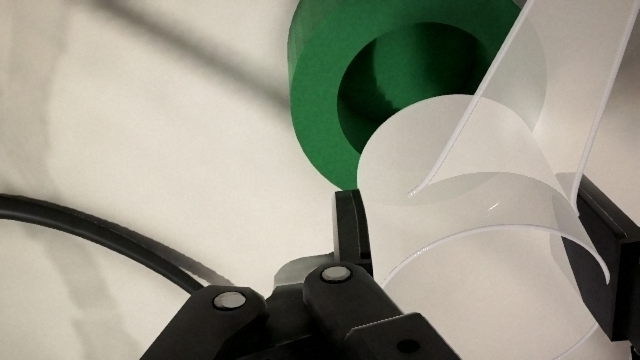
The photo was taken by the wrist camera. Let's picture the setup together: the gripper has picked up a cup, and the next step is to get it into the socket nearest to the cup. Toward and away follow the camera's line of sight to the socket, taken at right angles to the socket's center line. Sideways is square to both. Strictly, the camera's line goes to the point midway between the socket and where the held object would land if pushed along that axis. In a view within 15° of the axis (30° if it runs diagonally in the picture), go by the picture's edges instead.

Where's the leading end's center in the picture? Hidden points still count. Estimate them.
[444, 164]
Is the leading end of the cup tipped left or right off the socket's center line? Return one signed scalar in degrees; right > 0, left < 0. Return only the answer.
3
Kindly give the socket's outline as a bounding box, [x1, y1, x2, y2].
[337, 22, 501, 171]
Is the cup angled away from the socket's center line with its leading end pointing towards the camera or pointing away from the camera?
towards
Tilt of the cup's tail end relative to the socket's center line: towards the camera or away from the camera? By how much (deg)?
away, 6°
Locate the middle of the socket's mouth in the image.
[419, 101]
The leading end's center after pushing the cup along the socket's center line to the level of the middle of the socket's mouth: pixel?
[421, 108]
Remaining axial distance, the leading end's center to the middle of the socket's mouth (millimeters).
30.5 mm
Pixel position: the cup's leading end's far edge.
[467, 221]
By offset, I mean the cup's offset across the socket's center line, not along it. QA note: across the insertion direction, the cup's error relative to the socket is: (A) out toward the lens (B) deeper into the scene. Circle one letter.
B
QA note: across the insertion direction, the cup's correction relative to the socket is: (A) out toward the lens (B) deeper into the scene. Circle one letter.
A
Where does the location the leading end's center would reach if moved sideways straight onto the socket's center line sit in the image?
[441, 156]
